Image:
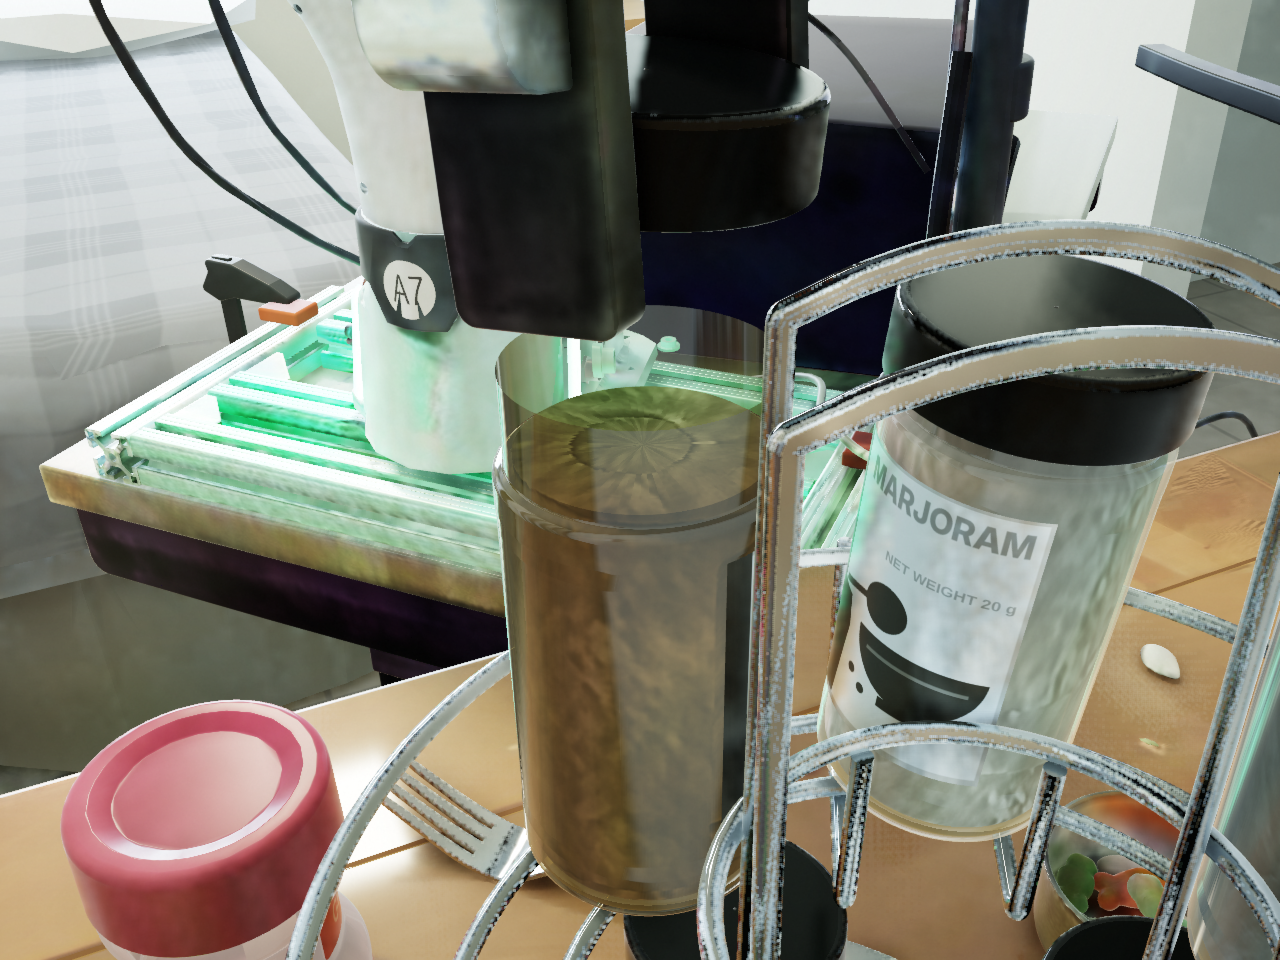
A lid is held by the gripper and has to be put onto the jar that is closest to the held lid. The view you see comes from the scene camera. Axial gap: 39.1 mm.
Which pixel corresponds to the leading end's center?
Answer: [639, 171]
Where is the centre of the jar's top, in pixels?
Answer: [642, 443]
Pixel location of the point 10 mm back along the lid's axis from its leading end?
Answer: [645, 90]
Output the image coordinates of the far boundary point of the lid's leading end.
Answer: [638, 124]
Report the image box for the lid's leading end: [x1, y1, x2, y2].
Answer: [460, 123, 816, 233]
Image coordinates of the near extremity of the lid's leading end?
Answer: [640, 232]
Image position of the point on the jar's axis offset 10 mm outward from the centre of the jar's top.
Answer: [641, 380]
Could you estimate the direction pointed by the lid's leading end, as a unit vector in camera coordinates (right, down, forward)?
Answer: [-0.07, 0.85, 0.51]
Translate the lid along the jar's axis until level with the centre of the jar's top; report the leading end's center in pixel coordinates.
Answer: [645, 443]
